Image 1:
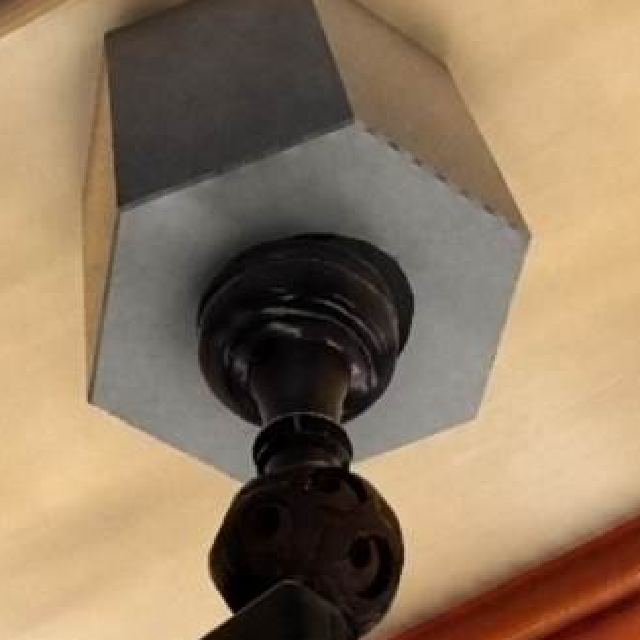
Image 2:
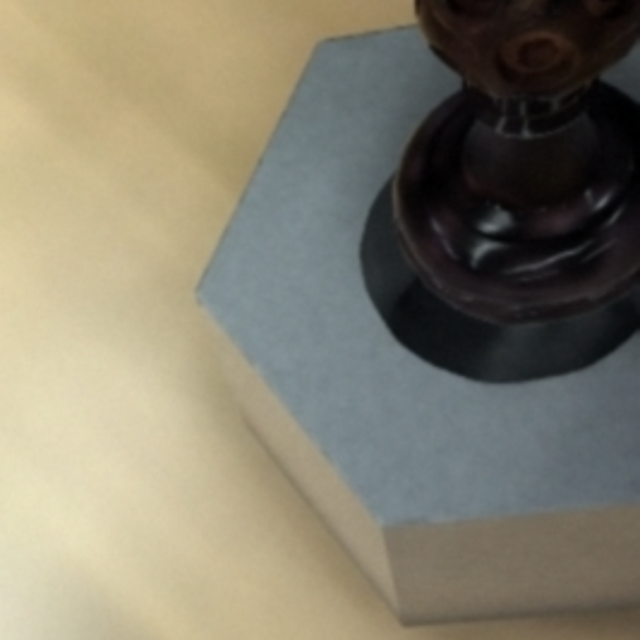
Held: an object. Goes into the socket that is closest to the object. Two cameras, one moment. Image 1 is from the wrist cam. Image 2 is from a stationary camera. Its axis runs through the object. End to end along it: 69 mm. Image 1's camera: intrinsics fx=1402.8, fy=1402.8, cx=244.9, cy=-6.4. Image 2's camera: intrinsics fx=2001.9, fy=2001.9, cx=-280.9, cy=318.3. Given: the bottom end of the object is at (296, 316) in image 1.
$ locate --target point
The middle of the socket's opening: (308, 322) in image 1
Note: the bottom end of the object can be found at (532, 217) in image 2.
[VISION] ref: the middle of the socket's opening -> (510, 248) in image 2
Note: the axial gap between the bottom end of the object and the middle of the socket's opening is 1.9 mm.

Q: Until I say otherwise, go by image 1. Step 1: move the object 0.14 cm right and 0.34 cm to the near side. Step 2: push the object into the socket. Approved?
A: Not yet. That move goes the wrong way. Tilt the object's back end 7 degrees right and 2 degrees to the far side, pivoting on its leading end. Move the object 0.14 cm right and 0.34 cm to the far side. Then guide it straight in.
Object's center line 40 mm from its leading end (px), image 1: (304, 537)
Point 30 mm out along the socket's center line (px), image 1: (346, 479)
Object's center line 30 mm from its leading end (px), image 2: (525, 62)
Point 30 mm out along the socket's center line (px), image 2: (510, 132)
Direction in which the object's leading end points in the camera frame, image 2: [0.35, 0.46, 0.81]
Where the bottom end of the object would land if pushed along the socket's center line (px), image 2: (532, 224)
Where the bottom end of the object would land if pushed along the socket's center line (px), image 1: (294, 307)

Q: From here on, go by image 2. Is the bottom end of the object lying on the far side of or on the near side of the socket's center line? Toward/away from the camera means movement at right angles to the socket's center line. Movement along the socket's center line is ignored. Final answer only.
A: Far side

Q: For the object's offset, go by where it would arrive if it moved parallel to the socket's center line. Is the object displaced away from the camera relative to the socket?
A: Yes
